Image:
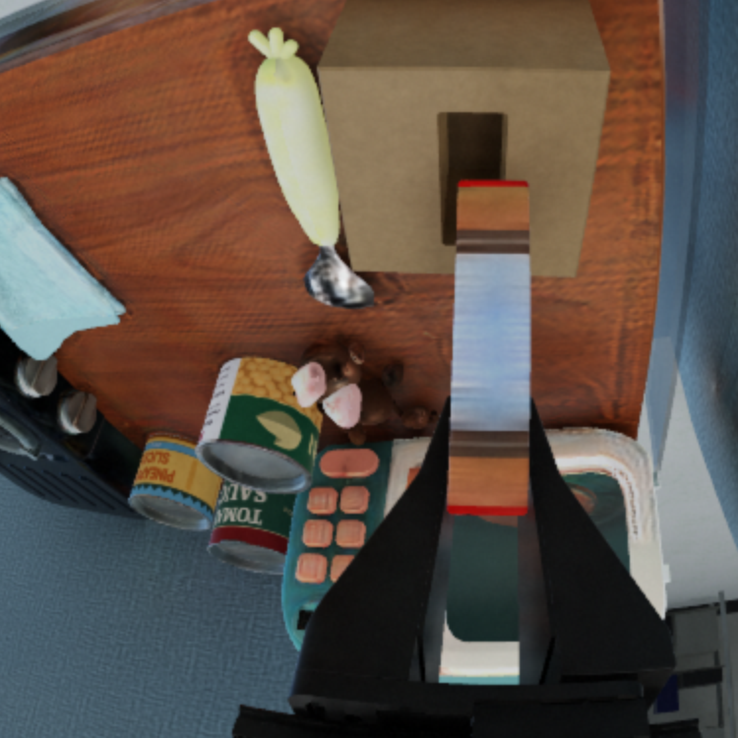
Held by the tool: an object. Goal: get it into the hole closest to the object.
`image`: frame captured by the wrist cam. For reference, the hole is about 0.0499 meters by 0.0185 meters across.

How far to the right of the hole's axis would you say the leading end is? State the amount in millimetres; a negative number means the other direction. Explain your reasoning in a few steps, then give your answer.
Leading end at (493, 216), hole at (472, 185)
Gap along the axis ≈ 12.9 mm
Pushed straight in, it lands at (493, 185)
Its miss has a component of 20.9 px to the right
Scale that way ≈ 3.54 px/mm
Offset = 20.9 / 3.54 = 5.9 mm
Answer: 5.9
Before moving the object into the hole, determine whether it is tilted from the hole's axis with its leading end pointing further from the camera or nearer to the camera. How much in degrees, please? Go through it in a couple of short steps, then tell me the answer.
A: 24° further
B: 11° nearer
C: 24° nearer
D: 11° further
If it were straight, the object would be seen about 44° from end-on
It's seen about 68° from end-on
Its tail end leans 68 - 44 = 24° further from the camera, so its leading end points nearer to the camera
Answer: C
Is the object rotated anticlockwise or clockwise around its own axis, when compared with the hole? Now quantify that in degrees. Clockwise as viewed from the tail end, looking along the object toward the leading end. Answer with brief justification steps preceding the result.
Across its leading end, its midline runs from (462, 216) to (524, 216)
Matched to the hole, that would run from (462, 216) to (524, 217)
So it's rolled about 1° anticlockwise
Answer: anticlockwise, 1°
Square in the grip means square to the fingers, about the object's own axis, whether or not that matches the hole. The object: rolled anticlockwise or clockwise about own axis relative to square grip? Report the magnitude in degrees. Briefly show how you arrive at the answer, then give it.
Across its leading end, its midline runs from (462, 216) to (524, 216)
Square in the fingers, that would run from (462, 216) to (524, 217)
So it's rolled about 1° anticlockwise
Answer: anticlockwise, 1°
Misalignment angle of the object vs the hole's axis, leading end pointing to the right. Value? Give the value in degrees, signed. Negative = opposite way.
0
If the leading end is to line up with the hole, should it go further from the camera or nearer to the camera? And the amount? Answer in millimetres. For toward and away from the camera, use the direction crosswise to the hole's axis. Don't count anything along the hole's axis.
further, 0.2 mm
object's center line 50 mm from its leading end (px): (490, 405)
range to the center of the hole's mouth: 18.1 cm
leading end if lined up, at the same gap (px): (471, 216)
